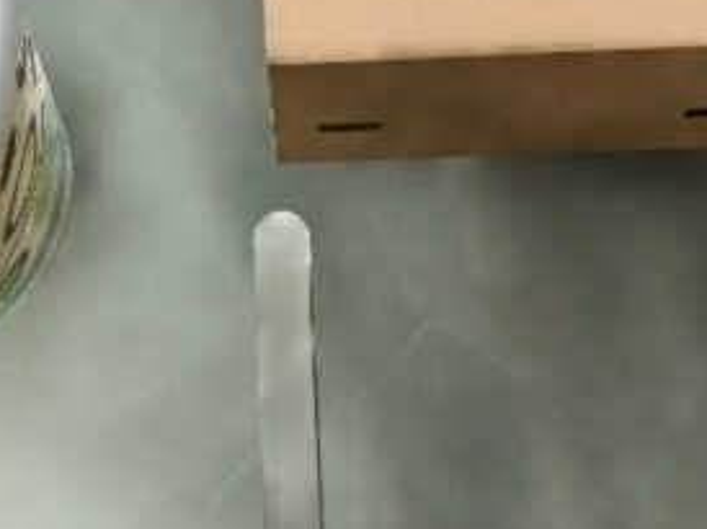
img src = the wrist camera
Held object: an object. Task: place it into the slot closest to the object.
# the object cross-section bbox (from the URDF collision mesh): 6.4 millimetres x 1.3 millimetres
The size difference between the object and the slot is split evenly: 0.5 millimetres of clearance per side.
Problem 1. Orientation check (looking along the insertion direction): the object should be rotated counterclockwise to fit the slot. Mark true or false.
False
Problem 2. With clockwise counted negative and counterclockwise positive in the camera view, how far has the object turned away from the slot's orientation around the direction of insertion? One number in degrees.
+16°
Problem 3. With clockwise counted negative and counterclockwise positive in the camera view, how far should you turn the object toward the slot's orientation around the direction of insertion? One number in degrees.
-16°
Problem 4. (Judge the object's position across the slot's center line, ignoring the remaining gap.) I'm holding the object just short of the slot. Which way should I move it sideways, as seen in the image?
Right.
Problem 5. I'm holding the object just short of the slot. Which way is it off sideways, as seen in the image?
Left.
